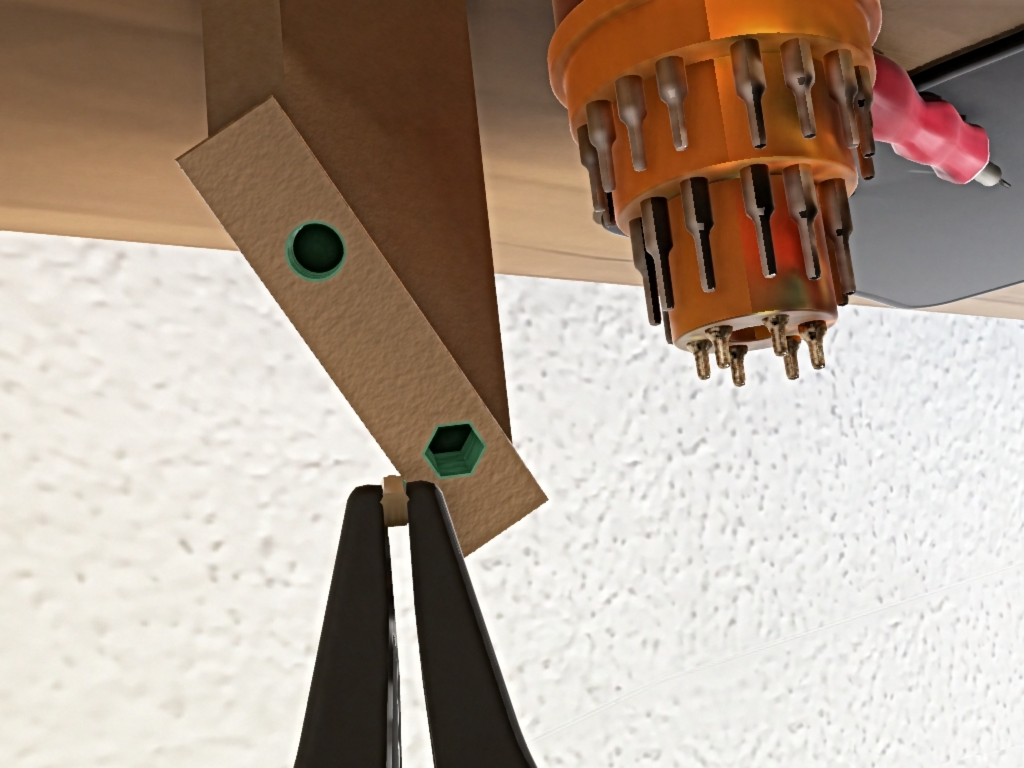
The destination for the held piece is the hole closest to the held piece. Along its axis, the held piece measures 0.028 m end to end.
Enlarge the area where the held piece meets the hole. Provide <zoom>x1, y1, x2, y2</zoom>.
<zoom>240, 360, 530, 650</zoom>
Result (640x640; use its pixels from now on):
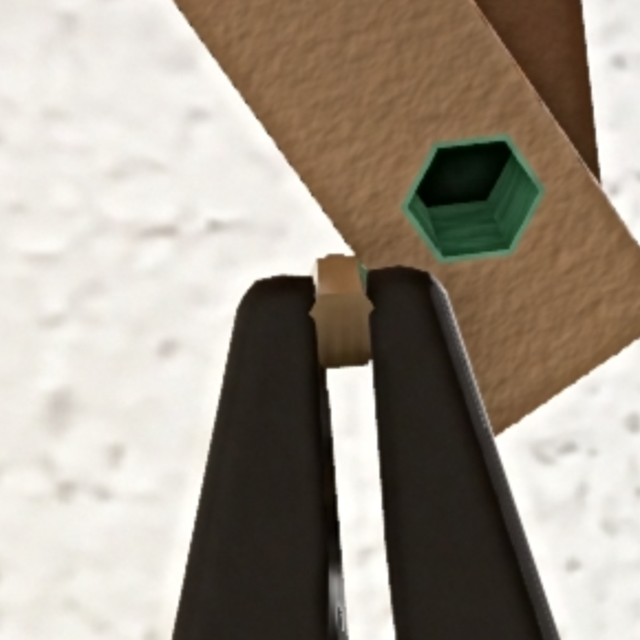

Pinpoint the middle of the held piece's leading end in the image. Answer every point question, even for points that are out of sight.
(335, 266)

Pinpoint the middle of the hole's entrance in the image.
(473, 198)

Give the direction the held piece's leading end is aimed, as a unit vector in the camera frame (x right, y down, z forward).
[-0.12, -0.02, 0.99]

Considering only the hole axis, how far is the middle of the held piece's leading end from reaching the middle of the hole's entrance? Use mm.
Unclear from nearly end-on: roughly 0 to 17 mm. A look from the side would help.

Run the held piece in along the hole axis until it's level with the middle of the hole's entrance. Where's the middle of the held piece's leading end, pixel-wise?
(332, 246)

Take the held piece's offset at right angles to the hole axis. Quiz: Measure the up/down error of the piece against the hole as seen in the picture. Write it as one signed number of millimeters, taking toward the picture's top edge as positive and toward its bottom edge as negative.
-3 mm

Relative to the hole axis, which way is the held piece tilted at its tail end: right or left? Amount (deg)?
1 degree left

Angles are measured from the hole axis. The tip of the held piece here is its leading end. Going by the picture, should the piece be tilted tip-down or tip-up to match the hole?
tip-up

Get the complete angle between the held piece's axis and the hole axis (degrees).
8
